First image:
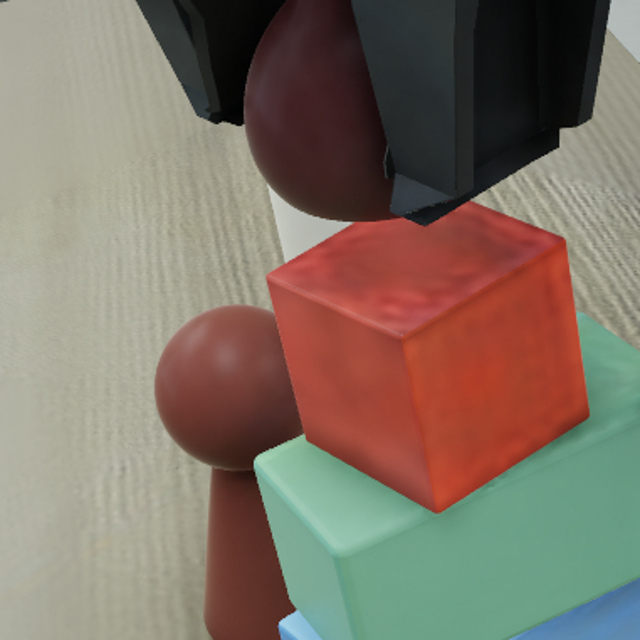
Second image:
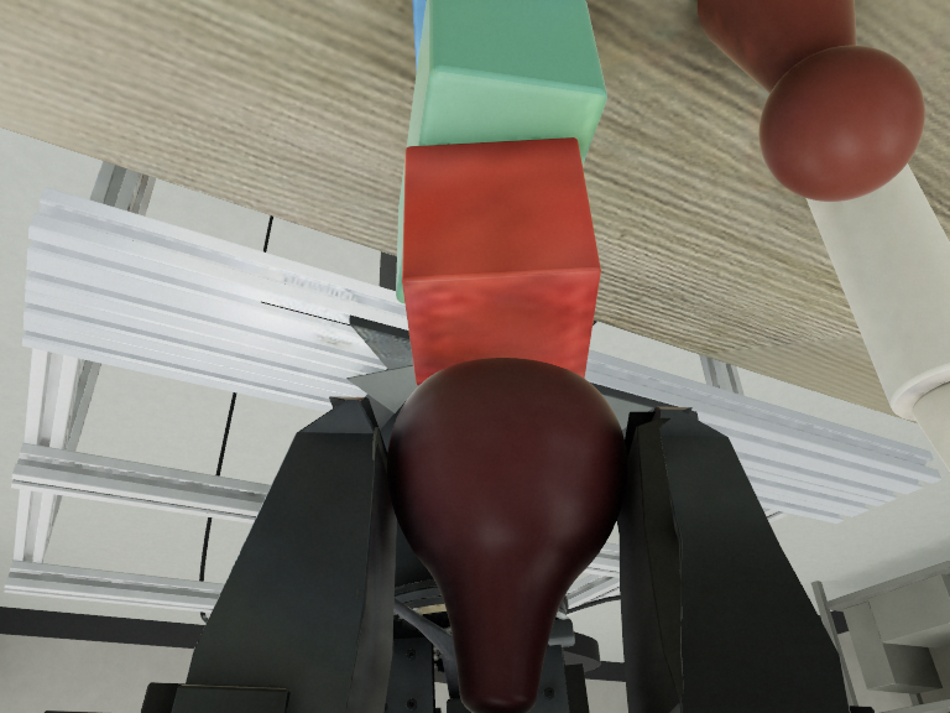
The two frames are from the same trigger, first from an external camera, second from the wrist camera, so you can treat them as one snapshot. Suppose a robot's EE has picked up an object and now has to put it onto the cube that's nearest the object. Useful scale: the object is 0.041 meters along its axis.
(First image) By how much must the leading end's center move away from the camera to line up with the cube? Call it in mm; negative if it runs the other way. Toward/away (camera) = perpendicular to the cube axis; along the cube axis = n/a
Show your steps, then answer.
The first image: leading end at [379, 165], cube at [410, 252]
The second image: leading end at [508, 409], cube at [502, 337]
Let g be the gap along the axis, d the offset away from the first image's camera, and s the offset to the right in the first image
s ≈ -1.8 mm
In the first image it looks 12.1 mm out along the axis: 0.87 g + 0.49 d = 12.1
In the second image it looks 0.1 mm across the axis (right is positive): 0.78 d - 0.63 s = 0.1
Solving: g = 14.7 mm, d = -1.3 mm
Final answer: 1.3

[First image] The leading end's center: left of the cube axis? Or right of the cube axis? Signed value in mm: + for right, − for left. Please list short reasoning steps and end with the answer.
Leading end at [379, 165], cube at [410, 252]
Gap along the axis ≈ 14.5 mm
Pushed straight on, it lands at [397, 260]
Its miss has a component of 14.0 px left
Scale that way ≈ 7.58 px/mm
Offset = 14.0 / 7.58 = 1.8 mm
Final answer: -1.8

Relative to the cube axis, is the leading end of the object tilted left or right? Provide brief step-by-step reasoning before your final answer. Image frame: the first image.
Leading end at [379, 165]
10 mm back along its center line: [372, 97]
If it were straight, that would be at [366, 96]
The difference has a component of 5.2 px right
At about 8.05 px/mm, that's 5.2 / 8.05 = 0.6 mm
Its tail end leans asin(0.6 / 10) = 3° that way, so its leading end points left
Final answer: left

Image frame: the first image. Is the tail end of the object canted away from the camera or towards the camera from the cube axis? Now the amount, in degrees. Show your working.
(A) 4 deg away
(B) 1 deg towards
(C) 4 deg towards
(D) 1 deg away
If it were straight, the object would be seen about 64° from end-on
It's seen about 60° from end-on
Its tail end leans 64 - 60 = 4° towards the camera, so its leading end points away from the camera
Final answer: C
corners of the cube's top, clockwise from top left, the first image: [258, 270], [422, 179], [573, 234], [396, 337]
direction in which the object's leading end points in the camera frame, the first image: [0.23, 0.78, 0.58]
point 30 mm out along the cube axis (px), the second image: [514, 516]
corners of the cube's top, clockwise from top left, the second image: [399, 279], [608, 272], [584, 384], [415, 390]
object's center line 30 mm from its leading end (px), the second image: [500, 622]
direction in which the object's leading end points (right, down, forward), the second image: [0.06, -0.83, 0.55]
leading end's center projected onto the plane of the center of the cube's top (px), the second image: [502, 329]

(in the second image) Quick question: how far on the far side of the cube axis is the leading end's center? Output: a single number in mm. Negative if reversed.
-2.2

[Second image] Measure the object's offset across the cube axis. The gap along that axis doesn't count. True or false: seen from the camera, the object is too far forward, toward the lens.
True
